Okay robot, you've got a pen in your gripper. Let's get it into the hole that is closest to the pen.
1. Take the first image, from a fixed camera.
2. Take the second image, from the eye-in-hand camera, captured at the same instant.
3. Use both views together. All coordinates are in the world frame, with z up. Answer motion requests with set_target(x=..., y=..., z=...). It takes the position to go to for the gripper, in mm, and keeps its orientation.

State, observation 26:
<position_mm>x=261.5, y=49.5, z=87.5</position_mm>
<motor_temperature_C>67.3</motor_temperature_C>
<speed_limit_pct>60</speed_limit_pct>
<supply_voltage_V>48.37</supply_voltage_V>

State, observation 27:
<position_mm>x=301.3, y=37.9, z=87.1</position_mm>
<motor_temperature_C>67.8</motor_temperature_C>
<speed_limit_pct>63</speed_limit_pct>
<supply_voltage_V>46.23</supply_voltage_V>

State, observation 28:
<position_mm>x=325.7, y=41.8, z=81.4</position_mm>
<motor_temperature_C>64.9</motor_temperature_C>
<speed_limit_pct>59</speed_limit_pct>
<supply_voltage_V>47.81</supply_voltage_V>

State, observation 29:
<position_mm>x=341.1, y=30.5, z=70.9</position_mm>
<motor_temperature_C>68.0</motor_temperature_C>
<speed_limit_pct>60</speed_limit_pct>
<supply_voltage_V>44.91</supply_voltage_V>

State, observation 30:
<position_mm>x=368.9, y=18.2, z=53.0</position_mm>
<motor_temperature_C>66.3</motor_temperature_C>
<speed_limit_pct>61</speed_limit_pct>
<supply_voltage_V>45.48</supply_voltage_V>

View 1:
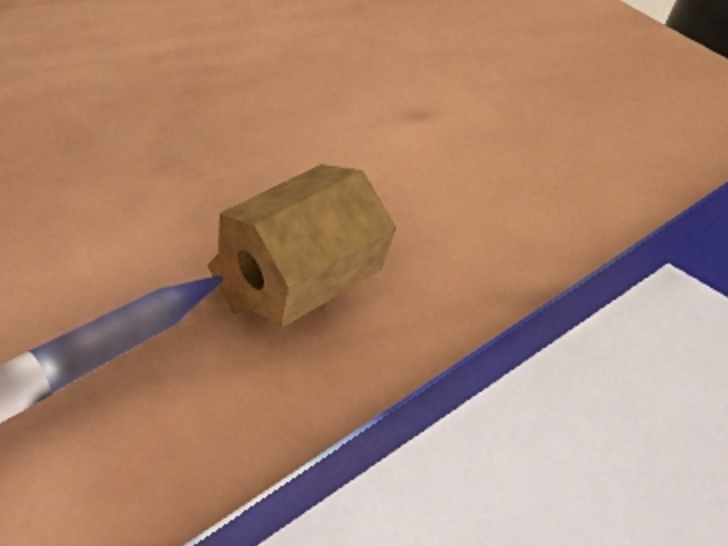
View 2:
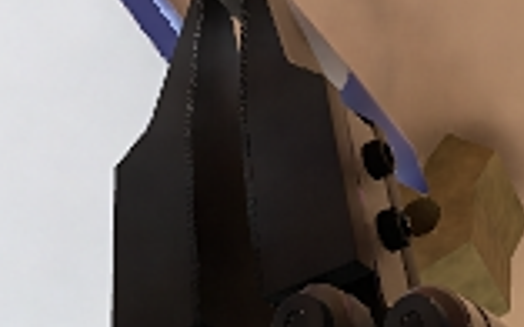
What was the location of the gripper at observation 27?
x=301.3, y=37.9, z=87.1

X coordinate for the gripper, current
368.9

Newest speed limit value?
61%

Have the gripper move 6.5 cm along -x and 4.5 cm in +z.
set_target(x=303.9, y=18.2, z=98.0)
